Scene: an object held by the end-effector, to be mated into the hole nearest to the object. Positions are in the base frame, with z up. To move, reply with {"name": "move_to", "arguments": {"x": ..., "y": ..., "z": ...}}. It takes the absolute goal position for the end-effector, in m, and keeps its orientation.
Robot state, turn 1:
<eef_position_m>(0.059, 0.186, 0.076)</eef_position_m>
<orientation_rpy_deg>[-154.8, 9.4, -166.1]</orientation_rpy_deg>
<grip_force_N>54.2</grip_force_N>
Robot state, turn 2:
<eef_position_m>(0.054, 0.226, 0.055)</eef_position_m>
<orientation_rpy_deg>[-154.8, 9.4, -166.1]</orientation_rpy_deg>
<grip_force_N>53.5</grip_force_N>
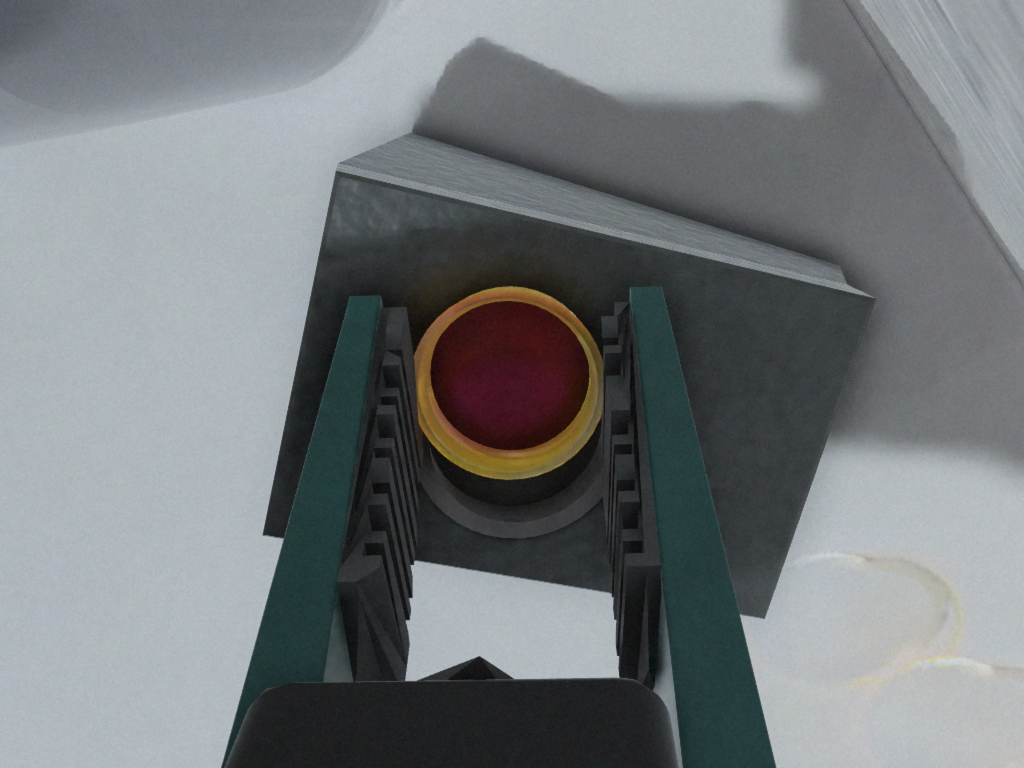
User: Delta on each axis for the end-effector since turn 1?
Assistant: (-0.005, 0.040, -0.021)
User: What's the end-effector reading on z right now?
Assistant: 0.055
